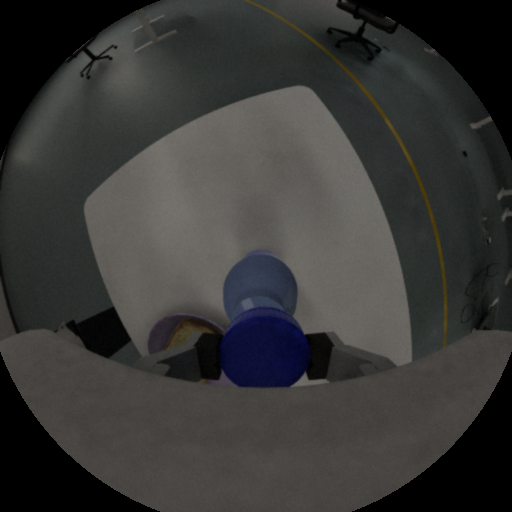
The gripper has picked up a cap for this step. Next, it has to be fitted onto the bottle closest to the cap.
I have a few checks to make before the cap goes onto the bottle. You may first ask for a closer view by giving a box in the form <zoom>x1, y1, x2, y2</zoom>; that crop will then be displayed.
<zoom>220, 260, 340, 380</zoom>
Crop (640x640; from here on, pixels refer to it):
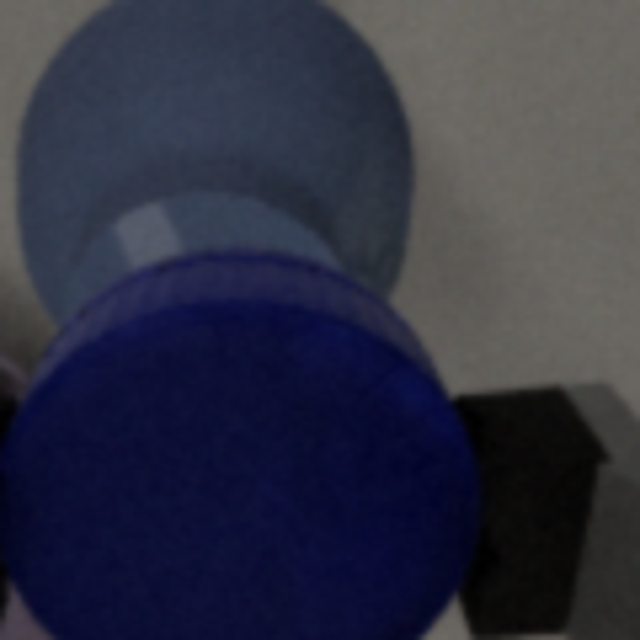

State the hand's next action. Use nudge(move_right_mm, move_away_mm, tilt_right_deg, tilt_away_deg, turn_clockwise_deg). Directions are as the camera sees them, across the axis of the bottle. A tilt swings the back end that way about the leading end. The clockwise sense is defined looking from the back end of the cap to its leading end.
nudge(-2.3, -1.9, 1, 8, 0)

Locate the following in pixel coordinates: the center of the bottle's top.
(212, 330)

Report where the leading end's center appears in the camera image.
(235, 446)

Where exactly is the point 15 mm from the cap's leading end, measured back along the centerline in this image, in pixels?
(235, 516)

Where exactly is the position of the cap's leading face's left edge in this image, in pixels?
(25, 442)

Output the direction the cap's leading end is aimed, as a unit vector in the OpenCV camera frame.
[0.04, 0.06, 1.00]

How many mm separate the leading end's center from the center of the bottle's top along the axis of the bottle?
23.6 mm

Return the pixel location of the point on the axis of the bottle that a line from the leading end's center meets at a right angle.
(211, 430)

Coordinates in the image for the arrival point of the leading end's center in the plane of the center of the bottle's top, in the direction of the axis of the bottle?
(232, 345)
